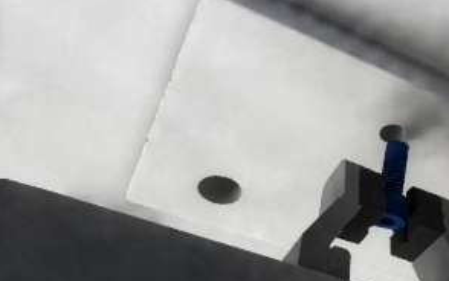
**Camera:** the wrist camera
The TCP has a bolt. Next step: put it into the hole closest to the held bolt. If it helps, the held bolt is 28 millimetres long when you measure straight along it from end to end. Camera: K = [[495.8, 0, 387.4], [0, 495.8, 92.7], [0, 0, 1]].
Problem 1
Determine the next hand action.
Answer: Swing the bolt's rear end 10° right and 14° toward the camera, pivoting on its leading end. Move the bolt 1.7 mm left and 1.2 mm toward the camera. Then guide it straight in.

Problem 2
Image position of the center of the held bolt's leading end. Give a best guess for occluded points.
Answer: [397, 145]

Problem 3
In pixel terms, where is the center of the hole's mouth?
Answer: [392, 134]

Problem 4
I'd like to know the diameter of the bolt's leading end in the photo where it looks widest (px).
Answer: 23 px

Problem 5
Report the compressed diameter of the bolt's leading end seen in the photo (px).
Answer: 12 px

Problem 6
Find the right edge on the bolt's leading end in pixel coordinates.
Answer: [409, 146]

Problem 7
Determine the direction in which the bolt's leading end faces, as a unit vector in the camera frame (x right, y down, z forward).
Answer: [0.14, -0.80, 0.59]

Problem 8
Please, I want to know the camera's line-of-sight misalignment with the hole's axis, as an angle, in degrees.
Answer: 44°

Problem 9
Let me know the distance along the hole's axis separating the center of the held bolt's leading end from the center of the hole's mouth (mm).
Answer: 4.6 mm

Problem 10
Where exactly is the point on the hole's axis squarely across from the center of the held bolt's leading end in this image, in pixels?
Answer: [392, 143]

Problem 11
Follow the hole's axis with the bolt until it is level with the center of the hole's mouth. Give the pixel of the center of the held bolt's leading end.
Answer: [397, 136]

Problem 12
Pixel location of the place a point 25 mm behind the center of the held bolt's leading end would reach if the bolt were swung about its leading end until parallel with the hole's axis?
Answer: [401, 202]
